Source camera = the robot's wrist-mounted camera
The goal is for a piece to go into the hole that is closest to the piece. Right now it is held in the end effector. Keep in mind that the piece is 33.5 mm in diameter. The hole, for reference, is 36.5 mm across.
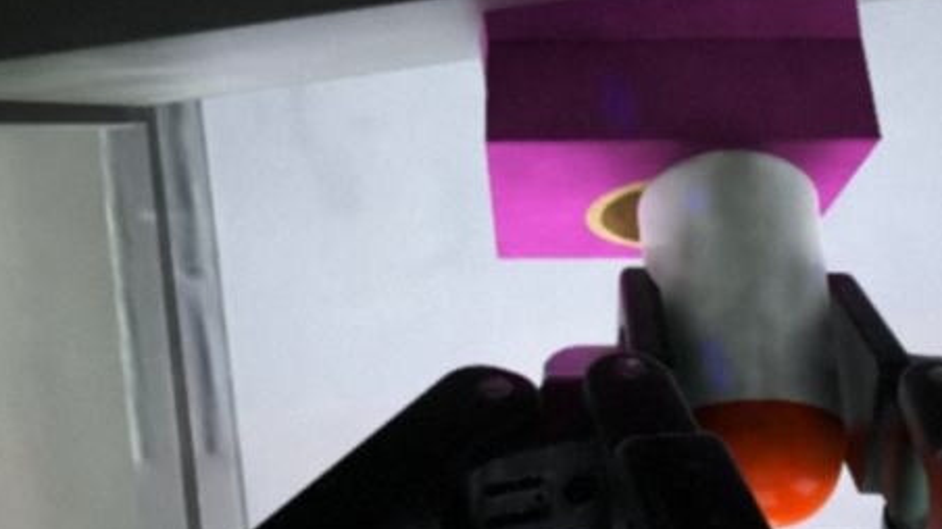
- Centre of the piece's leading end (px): [725, 196]
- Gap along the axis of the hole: 6.6 mm
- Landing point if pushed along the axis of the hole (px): [721, 165]

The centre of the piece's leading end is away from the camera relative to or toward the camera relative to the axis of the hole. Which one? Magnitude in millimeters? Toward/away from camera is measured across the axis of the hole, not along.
Toward, 24.4 mm
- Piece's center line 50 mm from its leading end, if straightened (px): [754, 468]
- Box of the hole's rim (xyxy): [600, 181, 768, 244]
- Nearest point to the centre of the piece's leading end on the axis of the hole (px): [685, 243]
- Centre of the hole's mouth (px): [683, 215]
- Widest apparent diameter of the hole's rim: 168 px
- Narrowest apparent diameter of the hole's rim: 62 px
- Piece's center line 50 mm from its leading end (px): [753, 455]

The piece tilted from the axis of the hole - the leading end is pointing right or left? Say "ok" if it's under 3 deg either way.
ok

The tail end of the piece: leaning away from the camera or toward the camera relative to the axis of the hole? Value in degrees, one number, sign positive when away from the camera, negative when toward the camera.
-11

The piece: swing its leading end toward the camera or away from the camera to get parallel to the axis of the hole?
Toward
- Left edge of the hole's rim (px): [601, 222]
